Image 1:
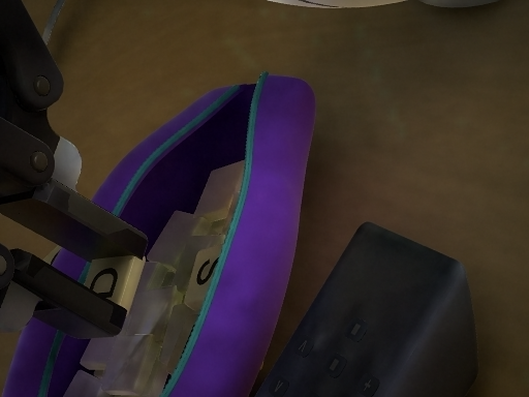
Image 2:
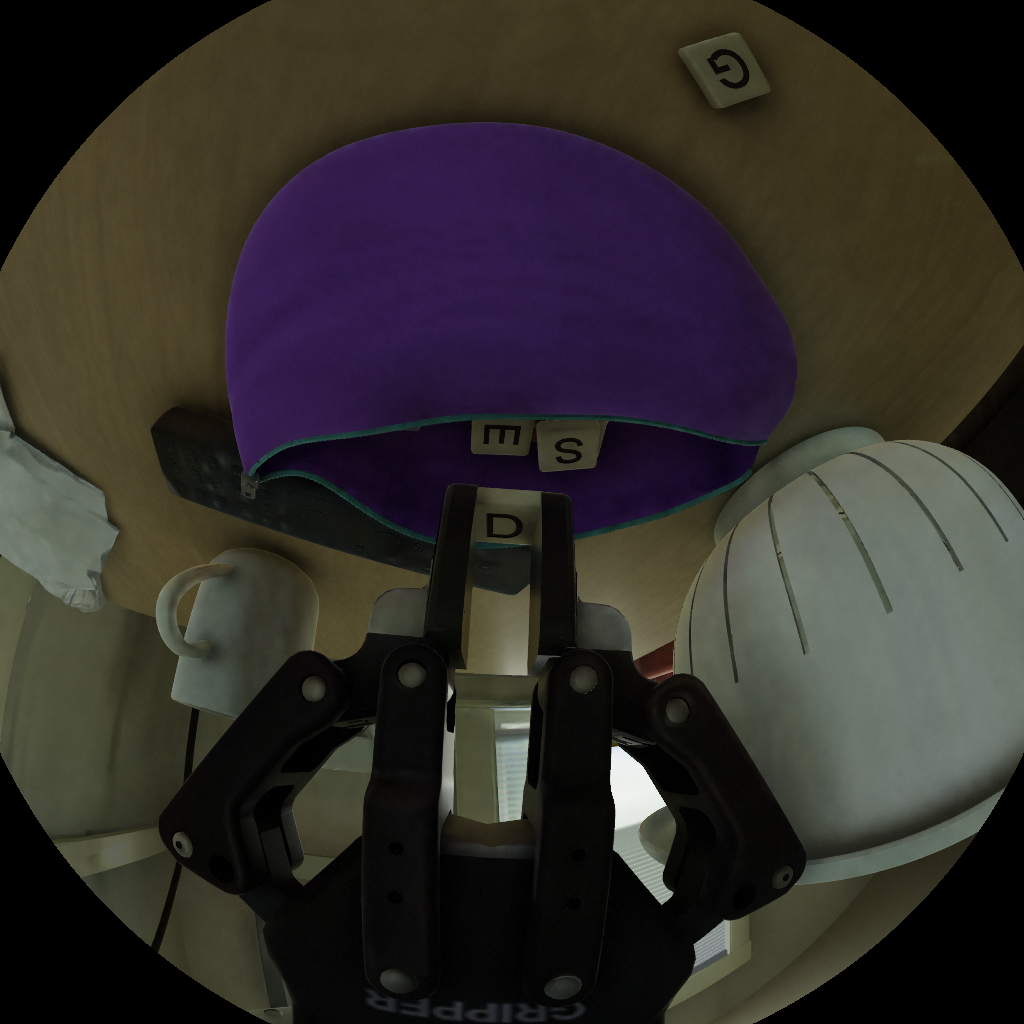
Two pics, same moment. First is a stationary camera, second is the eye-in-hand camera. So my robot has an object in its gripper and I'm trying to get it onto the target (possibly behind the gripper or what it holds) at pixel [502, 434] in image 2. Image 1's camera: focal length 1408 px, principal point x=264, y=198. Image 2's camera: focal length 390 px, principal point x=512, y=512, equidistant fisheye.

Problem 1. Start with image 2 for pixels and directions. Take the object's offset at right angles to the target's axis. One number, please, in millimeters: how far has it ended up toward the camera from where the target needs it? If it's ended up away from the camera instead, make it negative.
+2 mm
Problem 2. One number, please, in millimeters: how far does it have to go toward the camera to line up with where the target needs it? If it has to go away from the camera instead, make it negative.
-2 mm
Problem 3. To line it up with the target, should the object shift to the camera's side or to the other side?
the other side
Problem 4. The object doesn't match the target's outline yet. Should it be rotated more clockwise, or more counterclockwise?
It should be rotated more clockwise.
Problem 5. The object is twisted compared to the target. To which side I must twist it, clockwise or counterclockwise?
Clockwise
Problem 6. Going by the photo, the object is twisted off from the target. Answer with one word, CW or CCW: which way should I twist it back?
CW
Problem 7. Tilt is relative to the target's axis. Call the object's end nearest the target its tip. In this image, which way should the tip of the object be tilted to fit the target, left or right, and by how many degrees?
Left, 4.9 degrees
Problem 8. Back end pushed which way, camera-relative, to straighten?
Toward the camera.
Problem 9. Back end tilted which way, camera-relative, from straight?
Away from the camera.
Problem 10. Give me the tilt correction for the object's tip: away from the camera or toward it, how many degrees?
Away from the camera, 1.7°
